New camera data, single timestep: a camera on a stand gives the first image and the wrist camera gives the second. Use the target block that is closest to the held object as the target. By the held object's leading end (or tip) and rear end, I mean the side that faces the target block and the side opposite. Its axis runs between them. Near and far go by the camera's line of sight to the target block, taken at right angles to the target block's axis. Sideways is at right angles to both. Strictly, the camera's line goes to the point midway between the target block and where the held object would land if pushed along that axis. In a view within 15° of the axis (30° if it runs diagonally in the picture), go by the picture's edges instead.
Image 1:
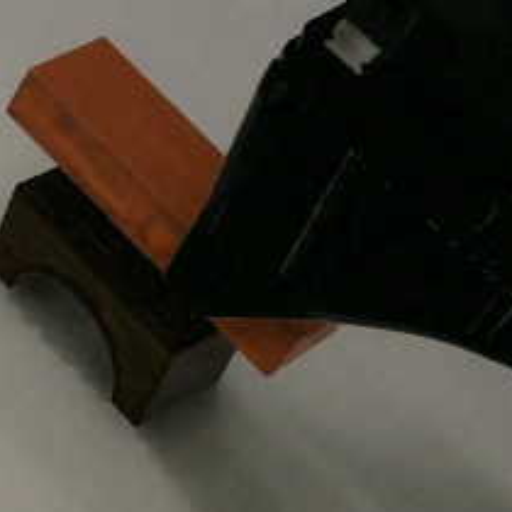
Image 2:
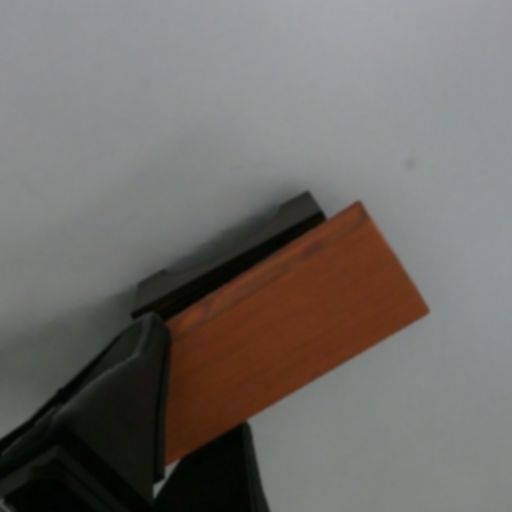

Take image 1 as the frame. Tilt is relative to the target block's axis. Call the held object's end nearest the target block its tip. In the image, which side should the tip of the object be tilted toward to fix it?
Right

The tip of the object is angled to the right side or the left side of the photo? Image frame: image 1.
It is angled to the left side.

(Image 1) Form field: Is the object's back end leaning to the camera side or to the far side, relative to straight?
The back end leans 5° to the far side.

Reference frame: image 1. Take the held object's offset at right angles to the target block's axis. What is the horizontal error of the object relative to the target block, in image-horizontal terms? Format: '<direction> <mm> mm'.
right 4.1 mm

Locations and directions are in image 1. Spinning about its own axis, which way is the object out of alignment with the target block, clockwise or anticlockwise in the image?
It's out anticlockwise.

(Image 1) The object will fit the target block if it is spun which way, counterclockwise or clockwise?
clockwise

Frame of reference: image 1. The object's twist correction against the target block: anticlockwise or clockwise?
The twist correction is clockwise.

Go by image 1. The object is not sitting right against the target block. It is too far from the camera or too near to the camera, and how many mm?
Too near to the camera, by 1.2 mm.
